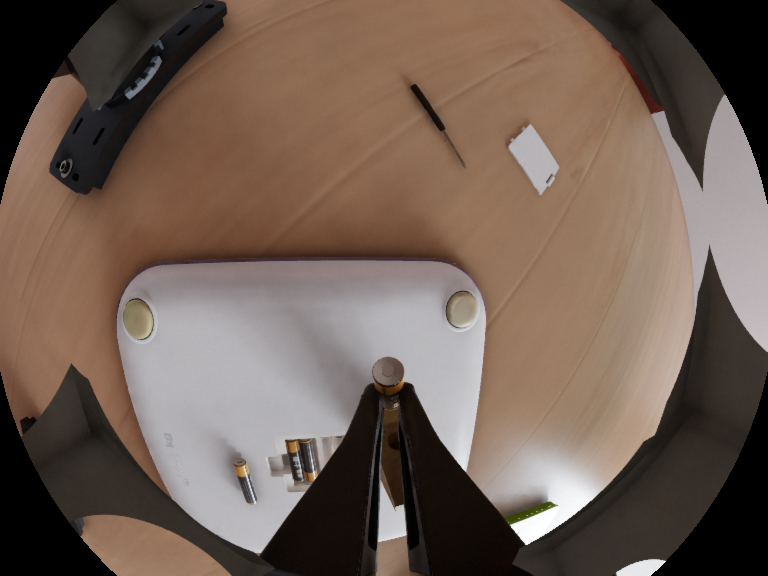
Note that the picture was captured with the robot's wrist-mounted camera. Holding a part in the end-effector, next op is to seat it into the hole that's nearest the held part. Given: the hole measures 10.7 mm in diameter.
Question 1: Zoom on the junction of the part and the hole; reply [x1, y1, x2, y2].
[310, 330, 470, 490]
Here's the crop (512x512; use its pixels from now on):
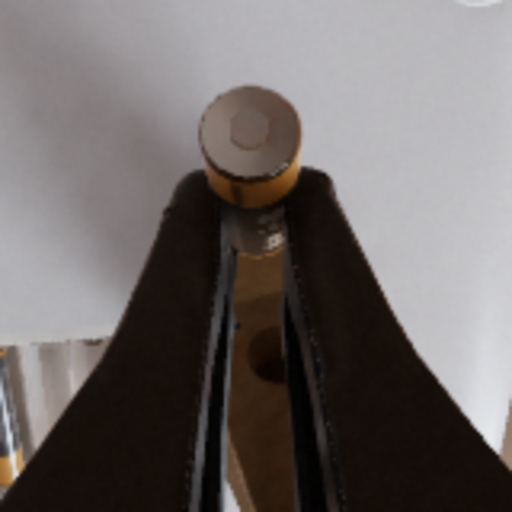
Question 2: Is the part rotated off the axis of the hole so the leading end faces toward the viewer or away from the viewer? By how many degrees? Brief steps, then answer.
If it were straight, the part would be seen about 32° from end-on
It's seen about 12° from end-on
Its back end leans 32 - 12 = 20° toward the viewer, so its leading end points away from the viewer
Answer: Away, 20°
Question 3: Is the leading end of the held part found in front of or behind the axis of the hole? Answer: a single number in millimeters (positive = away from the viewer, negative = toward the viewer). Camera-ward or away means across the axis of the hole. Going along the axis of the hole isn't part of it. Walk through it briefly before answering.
Leading end at (257, 224), hole at (280, 353)
Gap along the axis ≈ 28.1 mm
Pushed straight in, it lands at (264, 310)
Its miss has a component of 44.6 px away from the viewer
Scale that way ≈ 5.28 px/mm
Offset = 44.6 / 5.28 = 8.4 mm
Answer: 8.4
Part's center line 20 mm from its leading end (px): (254, 190)
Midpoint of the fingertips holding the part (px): (253, 202)
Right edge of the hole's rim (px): (313, 351)
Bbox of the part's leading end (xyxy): [222, 190, 293, 258]
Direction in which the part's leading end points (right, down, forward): [0.04, 0.58, 0.81]
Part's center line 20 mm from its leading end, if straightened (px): (251, 140)
